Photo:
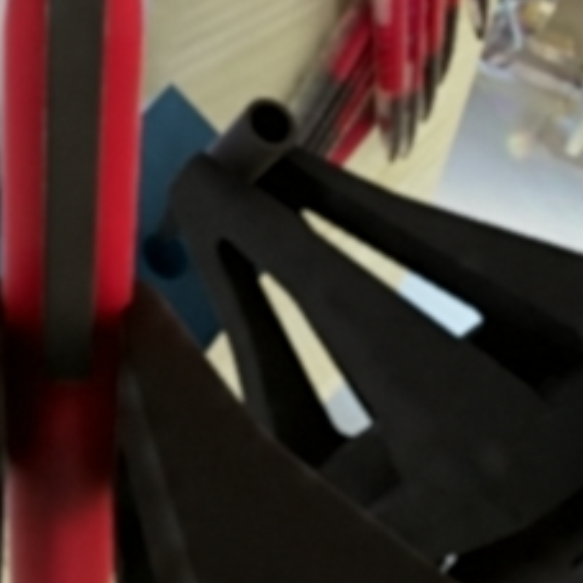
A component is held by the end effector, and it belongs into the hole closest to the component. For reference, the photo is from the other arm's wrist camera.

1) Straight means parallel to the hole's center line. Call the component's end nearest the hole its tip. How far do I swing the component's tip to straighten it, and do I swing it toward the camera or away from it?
11°, toward the camera
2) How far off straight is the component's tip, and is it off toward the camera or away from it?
11°, away from the camera
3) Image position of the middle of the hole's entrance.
(165, 255)
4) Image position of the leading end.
(160, 236)
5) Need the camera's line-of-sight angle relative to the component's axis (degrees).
32 deg
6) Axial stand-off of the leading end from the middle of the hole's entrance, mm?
0.3 mm
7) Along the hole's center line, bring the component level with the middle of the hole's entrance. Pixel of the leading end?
(159, 236)
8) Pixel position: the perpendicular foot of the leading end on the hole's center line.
(166, 255)
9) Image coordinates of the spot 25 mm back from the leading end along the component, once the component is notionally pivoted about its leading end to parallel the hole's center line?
(231, 185)
